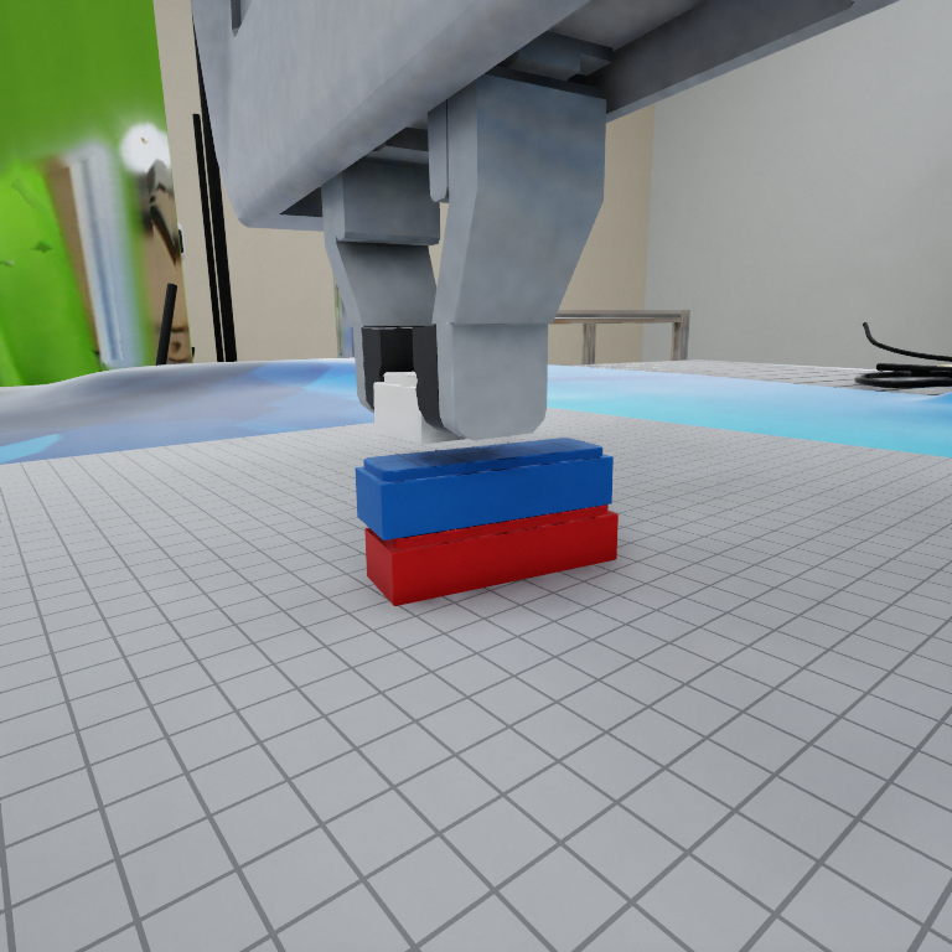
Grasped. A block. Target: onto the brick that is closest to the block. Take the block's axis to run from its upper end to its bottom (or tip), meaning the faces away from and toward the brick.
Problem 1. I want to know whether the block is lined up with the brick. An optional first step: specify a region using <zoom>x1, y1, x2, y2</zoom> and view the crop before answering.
<zoom>70, 210, 580, 720</zoom>
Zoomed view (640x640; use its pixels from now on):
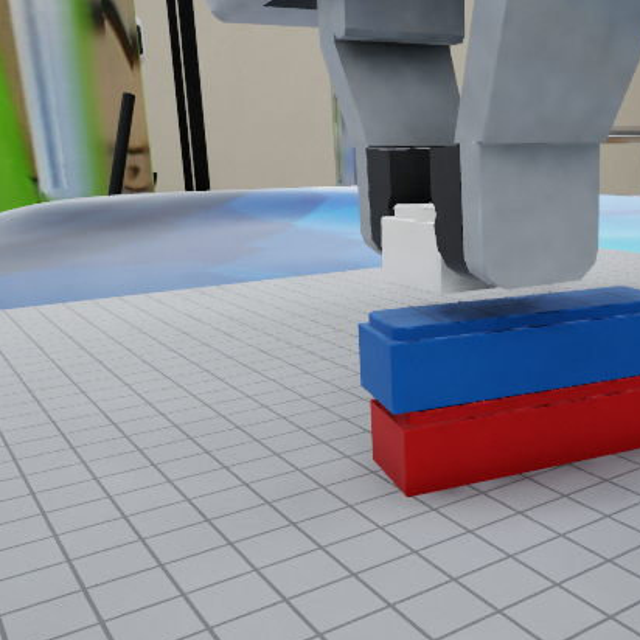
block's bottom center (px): (475, 280)
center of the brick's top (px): (524, 303)
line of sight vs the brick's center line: 79.0°
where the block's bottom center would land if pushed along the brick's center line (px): (475, 300)
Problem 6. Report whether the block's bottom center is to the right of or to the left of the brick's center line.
left
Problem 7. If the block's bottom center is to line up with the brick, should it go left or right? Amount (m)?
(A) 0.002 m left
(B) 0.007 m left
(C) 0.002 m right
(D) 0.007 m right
D
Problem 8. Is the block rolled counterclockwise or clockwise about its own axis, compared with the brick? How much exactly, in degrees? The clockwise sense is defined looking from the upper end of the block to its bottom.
13.0° counterclockwise
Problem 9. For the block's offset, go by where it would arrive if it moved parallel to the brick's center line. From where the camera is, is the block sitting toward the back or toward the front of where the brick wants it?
back
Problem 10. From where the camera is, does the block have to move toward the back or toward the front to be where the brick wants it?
front
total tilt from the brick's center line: 1.3°
